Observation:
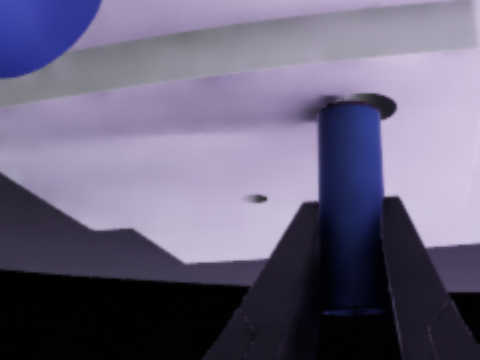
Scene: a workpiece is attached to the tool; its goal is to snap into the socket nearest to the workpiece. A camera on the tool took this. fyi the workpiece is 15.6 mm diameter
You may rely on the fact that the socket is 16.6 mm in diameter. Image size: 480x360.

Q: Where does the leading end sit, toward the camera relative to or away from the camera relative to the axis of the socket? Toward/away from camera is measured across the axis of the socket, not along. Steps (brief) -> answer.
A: Leading end at (348,112), socket at (363,109)
Gap along the axis ≈ 1.9 mm
Pushed straight in, it lands at (348,105)
Its miss has a component of 4.8 px toward the camera
Scale that way ≈ 1.84 px/mm
Offset = 4.8 / 1.84 = 2.6 mm
Answer: toward

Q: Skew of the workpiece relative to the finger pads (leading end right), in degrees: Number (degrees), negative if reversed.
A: 0

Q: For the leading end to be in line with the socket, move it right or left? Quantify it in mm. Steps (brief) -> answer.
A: Leading end at (348,112), socket at (363,109)
Gap along the axis ≈ 1.9 mm
Pushed straight in, it lands at (348,105)
Its miss has a component of 14.8 px left
Scale that way ≈ 3.99 px/mm
Offset = 14.8 / 3.99 = 3.7 mm
Answer: right, 3.7 mm

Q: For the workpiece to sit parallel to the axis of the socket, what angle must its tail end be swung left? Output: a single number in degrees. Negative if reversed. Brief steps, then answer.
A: Leading end at (348,112)
30 mm back along its center line: (352,230)
If it were straight, that would be at (354,228)
The difference has a component of 1.5 px left
At about 4.32 px/mm, that's 1.5 / 4.32 = 0.3 mm
Its tail end leans asin(0.3 / 30) = 1° that way, so its leading end points right
Answer: -1

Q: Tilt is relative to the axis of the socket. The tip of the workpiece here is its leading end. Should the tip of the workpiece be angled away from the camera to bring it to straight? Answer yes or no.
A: yes

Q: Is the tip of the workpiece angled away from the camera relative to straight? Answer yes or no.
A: no

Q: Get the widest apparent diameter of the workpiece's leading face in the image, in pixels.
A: 63 px

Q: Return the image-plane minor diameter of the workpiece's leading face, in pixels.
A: 25 px

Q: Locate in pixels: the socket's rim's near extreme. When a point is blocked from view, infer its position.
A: (362,93)

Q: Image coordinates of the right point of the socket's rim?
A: (396,108)

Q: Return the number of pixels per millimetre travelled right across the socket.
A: 4.0

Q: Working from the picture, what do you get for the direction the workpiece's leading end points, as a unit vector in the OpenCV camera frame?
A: [-0.03, -0.96, 0.29]

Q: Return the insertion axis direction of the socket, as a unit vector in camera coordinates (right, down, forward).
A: [-0.04, -0.94, 0.35]

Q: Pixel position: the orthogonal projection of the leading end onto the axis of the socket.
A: (363,116)
